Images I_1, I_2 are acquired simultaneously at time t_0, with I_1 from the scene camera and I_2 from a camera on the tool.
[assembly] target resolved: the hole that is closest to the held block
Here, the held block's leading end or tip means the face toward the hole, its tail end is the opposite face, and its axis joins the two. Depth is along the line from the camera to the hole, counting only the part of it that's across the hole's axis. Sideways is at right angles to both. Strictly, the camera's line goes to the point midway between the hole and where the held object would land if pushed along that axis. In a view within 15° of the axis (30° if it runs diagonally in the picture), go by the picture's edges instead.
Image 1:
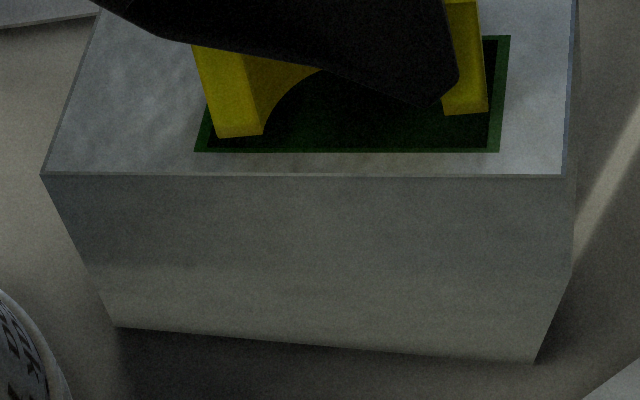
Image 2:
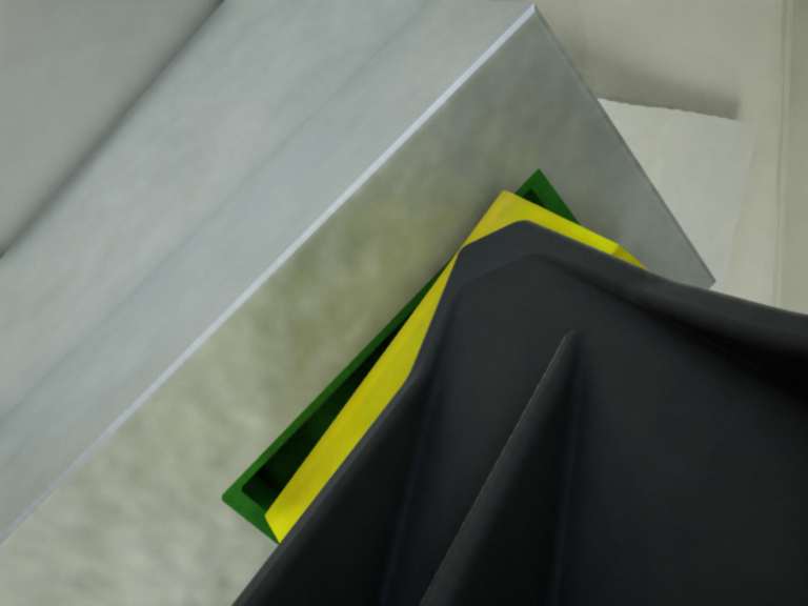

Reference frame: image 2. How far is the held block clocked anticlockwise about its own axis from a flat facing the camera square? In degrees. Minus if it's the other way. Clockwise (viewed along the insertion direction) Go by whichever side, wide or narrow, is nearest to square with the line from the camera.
3
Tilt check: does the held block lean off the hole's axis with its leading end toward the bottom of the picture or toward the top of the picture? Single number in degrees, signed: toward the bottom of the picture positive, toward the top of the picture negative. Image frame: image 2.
1
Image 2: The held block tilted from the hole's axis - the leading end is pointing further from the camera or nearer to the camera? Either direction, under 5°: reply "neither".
neither
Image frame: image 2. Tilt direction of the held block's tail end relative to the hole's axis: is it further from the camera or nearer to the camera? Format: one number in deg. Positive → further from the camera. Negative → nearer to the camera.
-1
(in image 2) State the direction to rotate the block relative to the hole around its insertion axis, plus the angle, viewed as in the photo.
clockwise, 9°
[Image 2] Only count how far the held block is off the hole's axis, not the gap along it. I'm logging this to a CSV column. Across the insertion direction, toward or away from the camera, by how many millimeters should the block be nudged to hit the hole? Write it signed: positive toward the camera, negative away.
-2
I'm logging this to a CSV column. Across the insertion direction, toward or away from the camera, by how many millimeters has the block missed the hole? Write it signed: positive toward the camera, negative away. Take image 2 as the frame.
2
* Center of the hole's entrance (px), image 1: [353, 93]
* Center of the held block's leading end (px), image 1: [351, 79]
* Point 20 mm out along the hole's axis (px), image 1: [339, 31]
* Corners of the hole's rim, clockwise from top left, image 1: [234, 43], [498, 39], [486, 148], [206, 147]
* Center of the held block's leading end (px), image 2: [448, 400]
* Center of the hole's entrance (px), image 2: [449, 400]
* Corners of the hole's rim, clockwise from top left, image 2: [531, 187], [632, 323], [372, 597], [237, 488]
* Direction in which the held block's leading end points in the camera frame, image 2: [-0.41, -0.27, 0.87]
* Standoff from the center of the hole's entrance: 3 mm
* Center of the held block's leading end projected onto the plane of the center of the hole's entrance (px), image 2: [441, 394]
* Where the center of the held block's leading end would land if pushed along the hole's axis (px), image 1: [353, 87]
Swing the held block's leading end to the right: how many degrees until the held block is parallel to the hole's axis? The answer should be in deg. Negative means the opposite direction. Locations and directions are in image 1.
1
